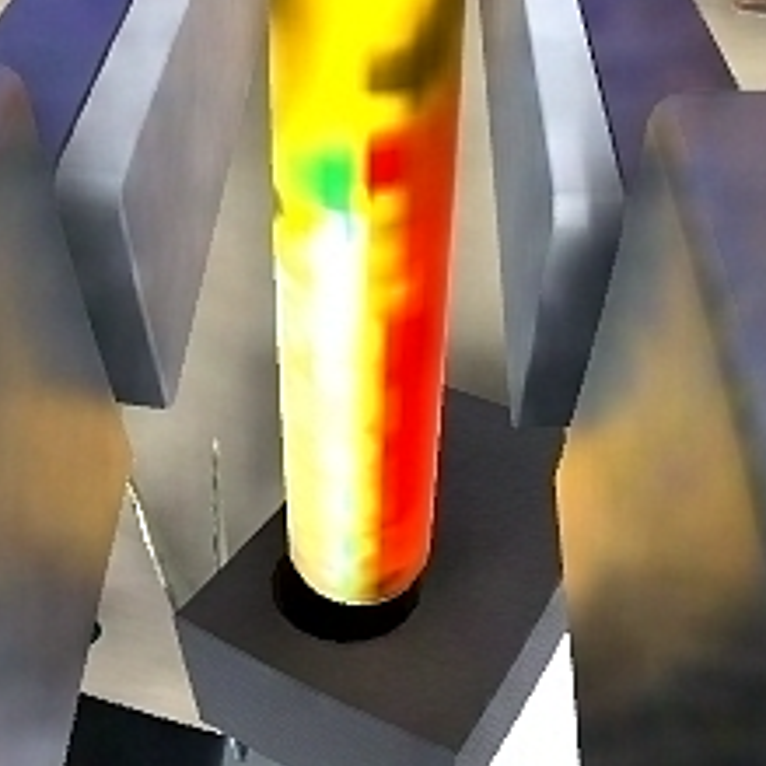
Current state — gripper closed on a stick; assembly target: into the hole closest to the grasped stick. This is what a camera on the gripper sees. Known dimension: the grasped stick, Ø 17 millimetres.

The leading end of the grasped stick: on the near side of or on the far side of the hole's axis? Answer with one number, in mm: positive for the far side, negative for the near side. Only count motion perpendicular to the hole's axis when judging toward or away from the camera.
+2
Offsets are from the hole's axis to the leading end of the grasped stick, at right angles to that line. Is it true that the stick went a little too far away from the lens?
Yes
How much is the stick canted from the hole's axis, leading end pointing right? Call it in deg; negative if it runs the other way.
-1
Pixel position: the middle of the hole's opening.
(346, 584)
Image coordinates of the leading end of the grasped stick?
(359, 558)
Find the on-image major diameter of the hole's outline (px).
149 px
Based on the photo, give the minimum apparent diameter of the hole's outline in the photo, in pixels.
111 px
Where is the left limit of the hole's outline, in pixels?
(270, 583)
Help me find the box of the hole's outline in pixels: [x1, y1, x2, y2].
[271, 530, 420, 641]
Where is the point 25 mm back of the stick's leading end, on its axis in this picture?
(360, 426)
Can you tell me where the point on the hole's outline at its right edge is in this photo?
(421, 582)
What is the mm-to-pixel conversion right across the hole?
8.1
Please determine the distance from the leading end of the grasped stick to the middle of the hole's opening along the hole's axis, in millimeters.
3 mm
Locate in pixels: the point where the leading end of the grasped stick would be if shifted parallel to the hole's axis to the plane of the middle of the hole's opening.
(359, 571)
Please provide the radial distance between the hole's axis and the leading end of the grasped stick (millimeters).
3 mm
